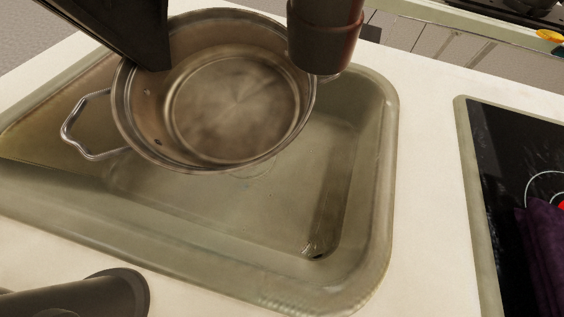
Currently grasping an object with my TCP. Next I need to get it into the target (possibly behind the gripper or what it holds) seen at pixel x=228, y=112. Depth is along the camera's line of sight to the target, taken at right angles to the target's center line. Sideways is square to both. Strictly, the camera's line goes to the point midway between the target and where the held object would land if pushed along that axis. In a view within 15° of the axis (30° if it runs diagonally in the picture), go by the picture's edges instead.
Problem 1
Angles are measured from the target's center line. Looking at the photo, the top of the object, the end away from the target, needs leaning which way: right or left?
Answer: right
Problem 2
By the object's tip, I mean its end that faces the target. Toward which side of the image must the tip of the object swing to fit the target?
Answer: Left
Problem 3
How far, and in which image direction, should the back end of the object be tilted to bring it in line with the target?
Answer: 4° to the right
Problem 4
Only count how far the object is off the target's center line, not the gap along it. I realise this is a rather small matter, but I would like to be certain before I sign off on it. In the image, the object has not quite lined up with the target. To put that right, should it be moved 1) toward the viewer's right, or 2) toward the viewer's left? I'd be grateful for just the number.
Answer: 2
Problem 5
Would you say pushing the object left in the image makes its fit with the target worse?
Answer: No
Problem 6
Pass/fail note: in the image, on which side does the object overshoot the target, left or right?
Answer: Right
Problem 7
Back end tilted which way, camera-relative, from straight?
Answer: Toward the camera.
